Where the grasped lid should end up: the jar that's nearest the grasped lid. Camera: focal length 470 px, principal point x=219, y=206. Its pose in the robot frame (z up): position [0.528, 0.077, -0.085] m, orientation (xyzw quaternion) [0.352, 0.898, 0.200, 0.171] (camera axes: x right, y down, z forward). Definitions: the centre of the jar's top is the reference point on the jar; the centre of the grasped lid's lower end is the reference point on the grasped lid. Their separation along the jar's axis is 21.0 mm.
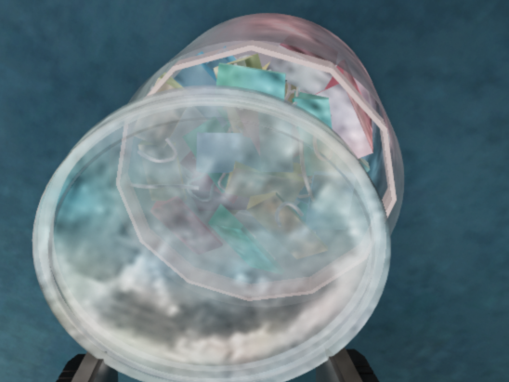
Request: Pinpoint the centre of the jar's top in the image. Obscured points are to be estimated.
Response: x=249, y=191
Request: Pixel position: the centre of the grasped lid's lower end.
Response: x=212, y=249
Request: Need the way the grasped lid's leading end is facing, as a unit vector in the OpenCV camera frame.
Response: [0.01, -0.48, 0.88]
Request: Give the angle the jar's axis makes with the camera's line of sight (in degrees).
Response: 28°
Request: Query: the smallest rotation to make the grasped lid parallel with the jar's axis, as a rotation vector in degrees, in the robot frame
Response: [6, 7, 0]
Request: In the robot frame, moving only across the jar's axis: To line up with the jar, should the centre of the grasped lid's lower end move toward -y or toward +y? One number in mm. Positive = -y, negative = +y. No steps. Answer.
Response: 1
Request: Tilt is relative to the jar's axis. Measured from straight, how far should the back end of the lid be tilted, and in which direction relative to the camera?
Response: 2°, away from the camera
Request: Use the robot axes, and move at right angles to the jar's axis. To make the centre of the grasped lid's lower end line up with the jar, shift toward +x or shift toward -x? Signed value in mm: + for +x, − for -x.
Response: -14
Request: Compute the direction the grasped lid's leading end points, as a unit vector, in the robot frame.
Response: [0.12, -0.11, -0.99]
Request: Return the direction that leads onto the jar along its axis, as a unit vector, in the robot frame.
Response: [0.00, 0.00, -1.00]
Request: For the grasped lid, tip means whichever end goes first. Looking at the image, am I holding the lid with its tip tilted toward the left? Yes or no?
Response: Yes
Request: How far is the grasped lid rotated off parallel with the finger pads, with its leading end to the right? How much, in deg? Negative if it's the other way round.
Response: 1
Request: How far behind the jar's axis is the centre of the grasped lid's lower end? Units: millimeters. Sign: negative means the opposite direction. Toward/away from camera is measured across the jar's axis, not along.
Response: 12
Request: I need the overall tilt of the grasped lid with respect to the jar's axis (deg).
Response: 9°
